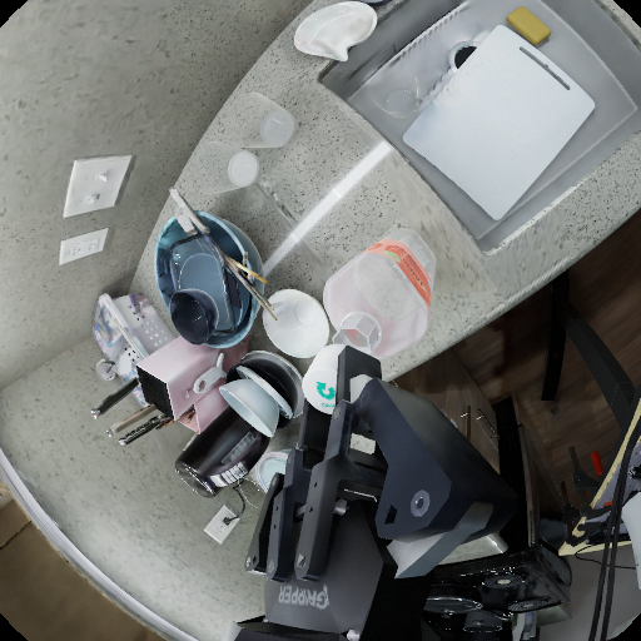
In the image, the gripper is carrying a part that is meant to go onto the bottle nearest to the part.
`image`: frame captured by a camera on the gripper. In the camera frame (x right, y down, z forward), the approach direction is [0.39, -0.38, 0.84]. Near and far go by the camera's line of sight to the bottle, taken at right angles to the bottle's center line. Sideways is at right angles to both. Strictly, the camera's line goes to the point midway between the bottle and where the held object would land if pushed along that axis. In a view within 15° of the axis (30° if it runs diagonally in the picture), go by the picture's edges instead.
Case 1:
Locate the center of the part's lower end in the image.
[342, 369]
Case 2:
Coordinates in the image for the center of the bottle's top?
[351, 345]
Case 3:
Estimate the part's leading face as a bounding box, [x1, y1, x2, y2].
[315, 343, 370, 392]
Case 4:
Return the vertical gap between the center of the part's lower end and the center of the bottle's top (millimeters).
31.9 mm
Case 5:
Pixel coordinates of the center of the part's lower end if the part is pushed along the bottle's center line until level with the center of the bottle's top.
[358, 344]
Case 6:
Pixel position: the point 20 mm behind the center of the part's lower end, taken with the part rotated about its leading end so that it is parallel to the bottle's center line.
[329, 389]
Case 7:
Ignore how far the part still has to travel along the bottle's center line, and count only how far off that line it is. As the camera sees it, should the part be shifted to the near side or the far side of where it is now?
the far side
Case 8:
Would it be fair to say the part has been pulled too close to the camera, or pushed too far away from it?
pulled
